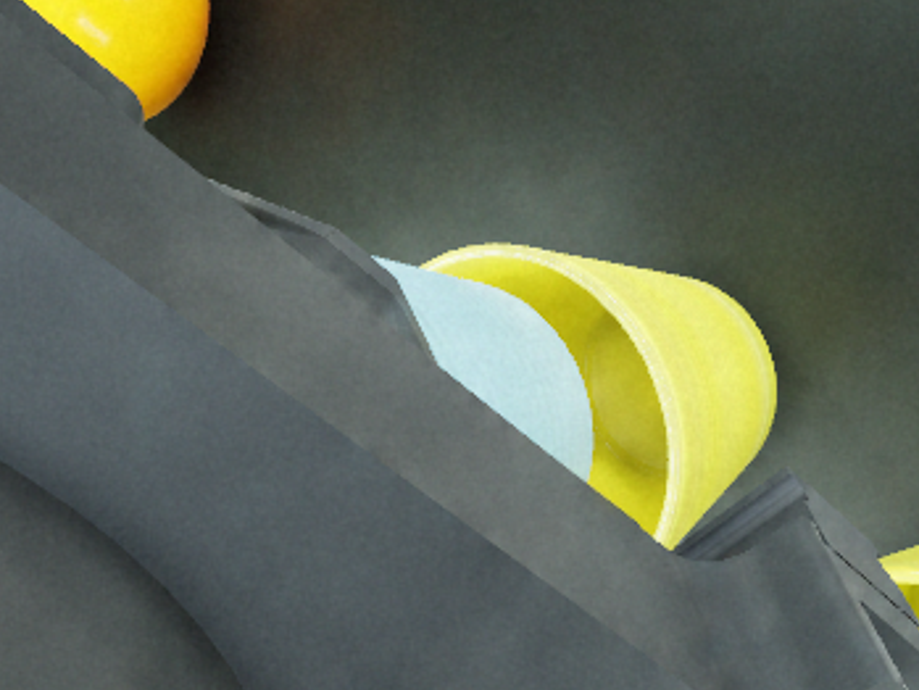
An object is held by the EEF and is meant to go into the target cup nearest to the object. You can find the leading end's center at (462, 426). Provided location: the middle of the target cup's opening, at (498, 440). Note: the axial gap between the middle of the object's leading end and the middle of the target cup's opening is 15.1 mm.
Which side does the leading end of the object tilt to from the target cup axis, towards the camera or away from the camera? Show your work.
Leading end at (462, 426)
10 mm back along its center line: (434, 434)
If it were straight, that would be at (430, 435)
The difference has a component of 3.6 px towards the camera
At about 4.38 px/mm, that's 3.6 / 4.38 = 0.8 mm
Its tail end leans asin(0.8 / 10) = 5° that way, so its leading end points away from the camera
Final answer: away
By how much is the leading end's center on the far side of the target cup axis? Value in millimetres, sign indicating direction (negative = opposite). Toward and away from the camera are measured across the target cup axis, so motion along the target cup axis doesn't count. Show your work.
Leading end at (462, 426), target cup at (498, 440)
Gap along the axis ≈ 15.1 mm
Pushed straight in, it lands at (505, 413)
Its miss has a component of 14.8 px towards the camera
Scale that way ≈ 4.16 px/mm
Offset = 14.8 / 4.16 = 3.6 mm
Final answer: -3.6
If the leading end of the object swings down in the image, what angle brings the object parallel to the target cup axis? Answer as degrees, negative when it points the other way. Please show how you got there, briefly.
Leading end at (462, 426)
10 mm back along its center line: (434, 434)
If it were straight, that would be at (430, 435)
The difference has a component of 0.7 px up in the image
At about 5.56 px/mm, that's 0.7 / 5.56 = 0.1 mm
Its tail end leans asin(0.1 / 10) = 1° that way, so its leading end points down in the image
Final answer: -1
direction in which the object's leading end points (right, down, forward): [0.53, -0.05, 0.85]
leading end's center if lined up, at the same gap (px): (454, 454)
